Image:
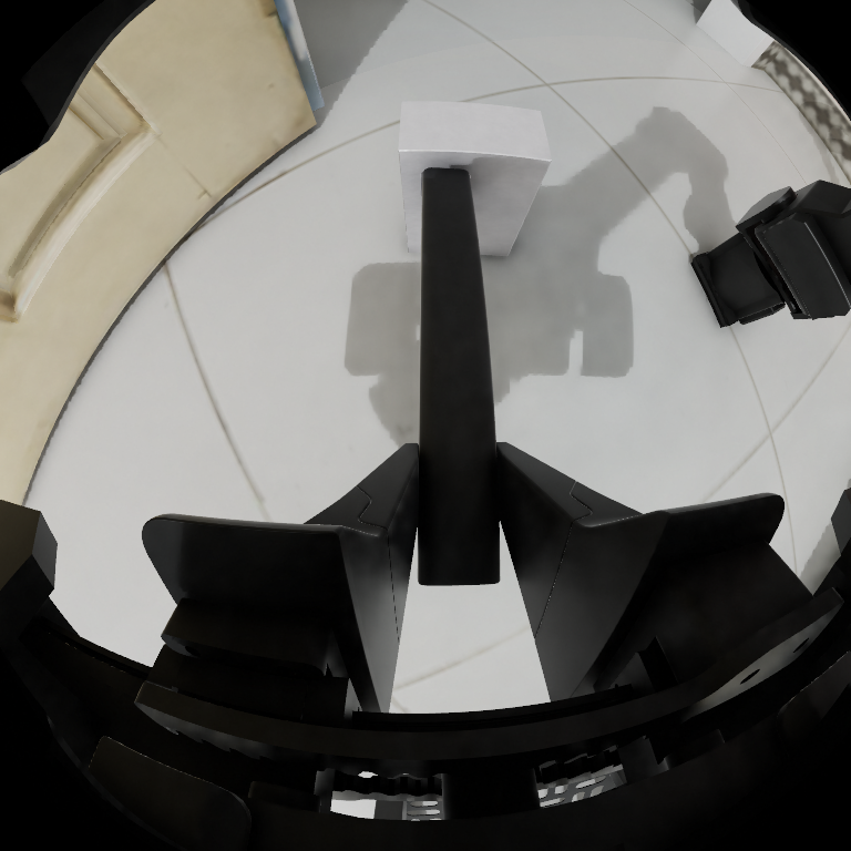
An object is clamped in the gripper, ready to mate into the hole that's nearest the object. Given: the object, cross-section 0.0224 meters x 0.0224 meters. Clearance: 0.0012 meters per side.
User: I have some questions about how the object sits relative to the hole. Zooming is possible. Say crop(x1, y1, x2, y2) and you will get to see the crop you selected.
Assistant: crop(300, 100, 580, 380)
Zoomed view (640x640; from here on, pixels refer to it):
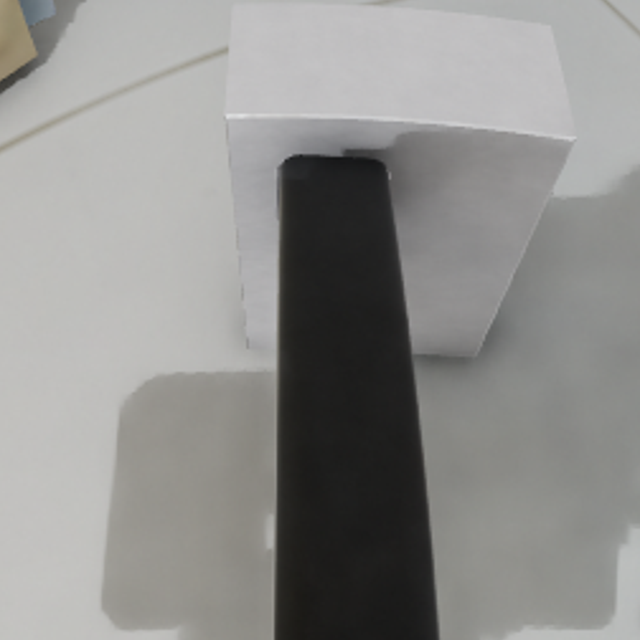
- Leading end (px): [331, 196]
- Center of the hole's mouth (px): [331, 195]
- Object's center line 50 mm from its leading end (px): [340, 349]
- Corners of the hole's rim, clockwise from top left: [274, 161], [392, 164], [381, 228], [275, 225]
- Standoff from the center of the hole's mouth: 0.46 cm
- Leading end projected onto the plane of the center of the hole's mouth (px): [331, 180]
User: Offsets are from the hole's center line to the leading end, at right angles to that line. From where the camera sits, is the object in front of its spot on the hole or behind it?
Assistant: in front
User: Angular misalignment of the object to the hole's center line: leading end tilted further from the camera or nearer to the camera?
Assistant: Further
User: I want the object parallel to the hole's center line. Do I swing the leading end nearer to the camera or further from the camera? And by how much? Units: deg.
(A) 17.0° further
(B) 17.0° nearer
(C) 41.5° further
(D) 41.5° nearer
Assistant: B
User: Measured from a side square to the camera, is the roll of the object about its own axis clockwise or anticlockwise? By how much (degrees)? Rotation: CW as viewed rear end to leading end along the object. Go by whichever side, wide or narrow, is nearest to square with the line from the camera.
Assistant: Clockwise, 6.6°
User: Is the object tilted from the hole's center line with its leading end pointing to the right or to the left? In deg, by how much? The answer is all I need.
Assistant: Left, 1.3°
